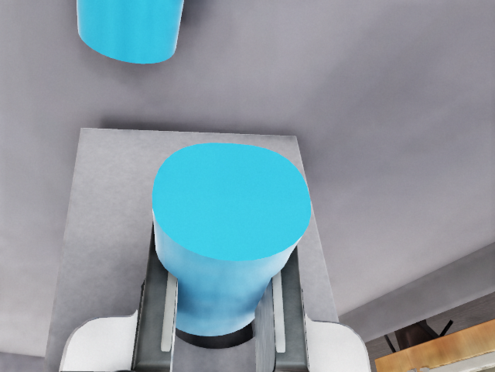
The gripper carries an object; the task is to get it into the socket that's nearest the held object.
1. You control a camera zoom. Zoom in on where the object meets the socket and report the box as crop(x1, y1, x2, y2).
crop(70, 70, 360, 360)
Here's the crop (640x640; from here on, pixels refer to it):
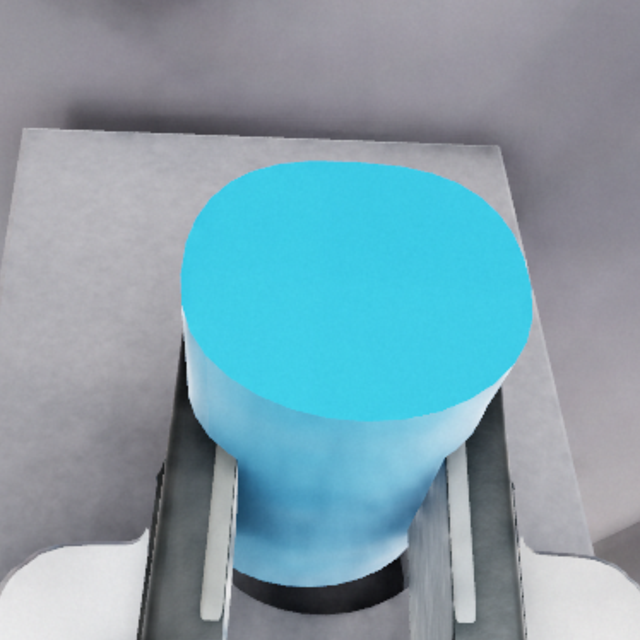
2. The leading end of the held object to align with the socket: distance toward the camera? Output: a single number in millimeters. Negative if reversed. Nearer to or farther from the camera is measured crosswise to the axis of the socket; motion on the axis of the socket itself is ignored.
0.3
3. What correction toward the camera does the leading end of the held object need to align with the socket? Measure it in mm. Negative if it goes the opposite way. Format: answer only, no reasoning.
0.3
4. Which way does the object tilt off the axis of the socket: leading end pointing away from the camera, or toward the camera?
Away
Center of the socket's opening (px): (324, 521)
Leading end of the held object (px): (310, 491)
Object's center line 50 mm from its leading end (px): (366, 323)
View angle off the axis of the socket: 21.4°
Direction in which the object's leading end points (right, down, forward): [-0.17, 0.50, 0.85]
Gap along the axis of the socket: 8.1 mm
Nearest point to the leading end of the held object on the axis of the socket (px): (331, 499)
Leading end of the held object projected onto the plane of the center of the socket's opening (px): (304, 513)
